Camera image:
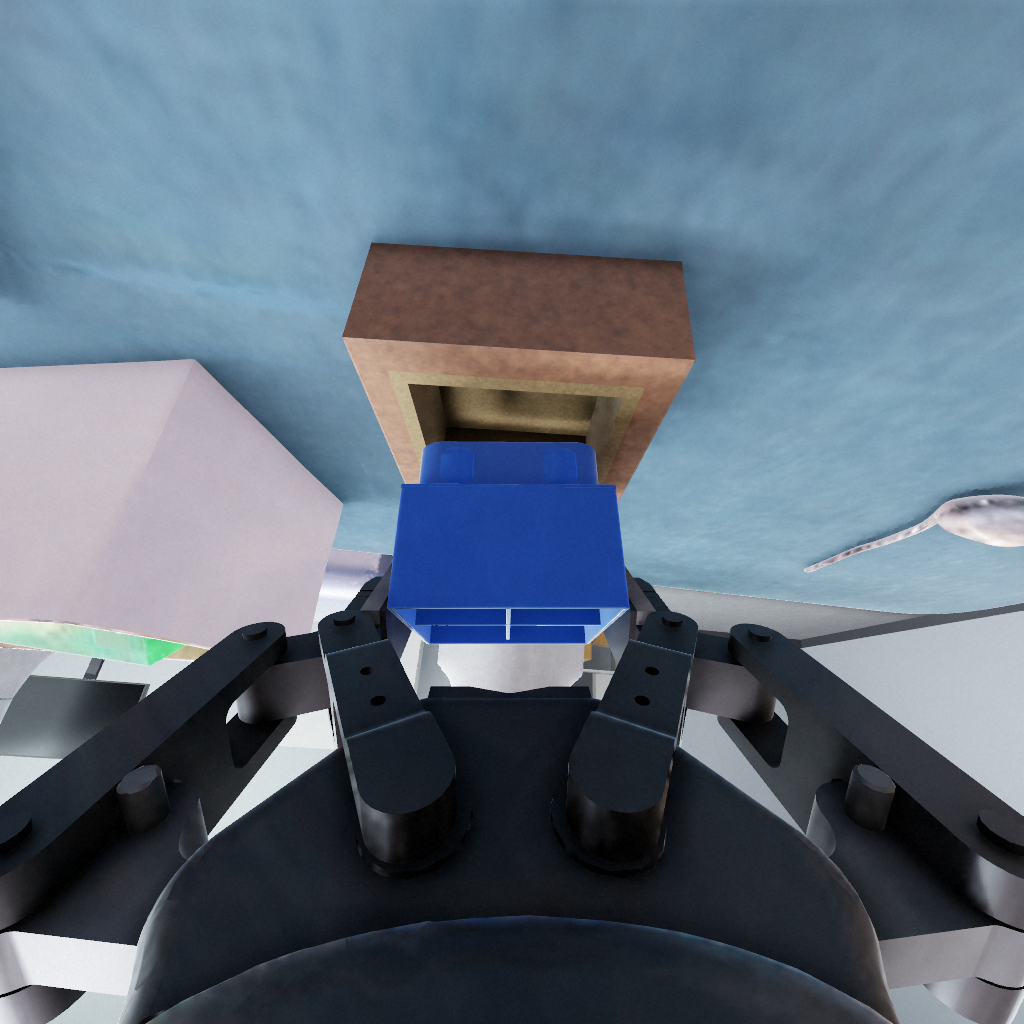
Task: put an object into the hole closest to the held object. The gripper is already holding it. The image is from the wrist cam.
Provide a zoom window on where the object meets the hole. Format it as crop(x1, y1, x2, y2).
crop(250, 280, 680, 710)
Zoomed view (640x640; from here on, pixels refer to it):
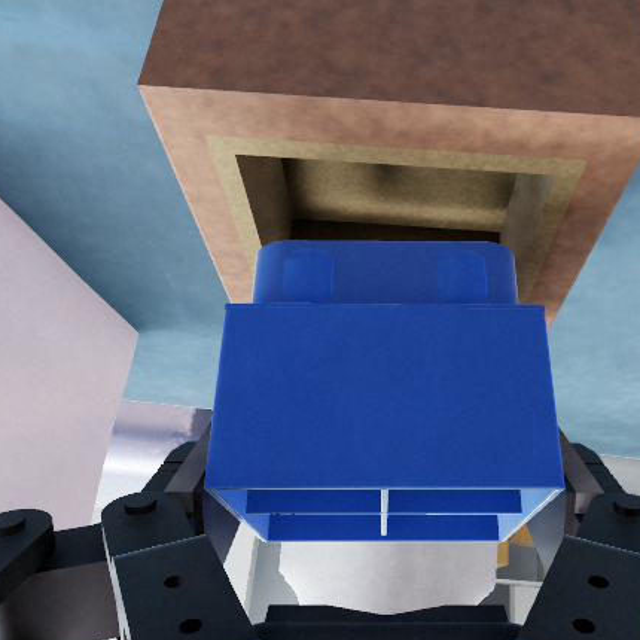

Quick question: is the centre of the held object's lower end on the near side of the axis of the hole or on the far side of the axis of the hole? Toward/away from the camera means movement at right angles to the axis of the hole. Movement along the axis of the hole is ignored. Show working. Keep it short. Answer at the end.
Leading end at (384, 304), hole at (391, 252)
Gap along the axis ≈ 12.9 mm
Pushed straight in, it lands at (388, 261)
Its miss has a component of 8.9 px to the far side
Scale that way ≈ 2.08 px/mm
Offset = 8.9 / 2.08 = 4.3 mm
Answer: Far side

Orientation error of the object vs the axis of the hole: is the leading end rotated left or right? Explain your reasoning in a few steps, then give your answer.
Leading end at (384, 304)
50 mm back along its center line: (384, 502)
If it were straight, that would be at (368, 502)
The difference has a component of 15.7 px right
At about 4.49 px/mm, that's 15.7 / 4.49 = 3.5 mm
Its tail end leans asin(3.5 / 50) = 4° that way, so its leading end points left
Answer: Left
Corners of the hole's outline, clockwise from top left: (234, 154), (556, 175), (500, 321), (278, 305)
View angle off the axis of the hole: 57 degrees
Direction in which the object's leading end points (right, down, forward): [0.00, -0.91, 0.42]
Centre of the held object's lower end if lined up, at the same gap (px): (388, 296)
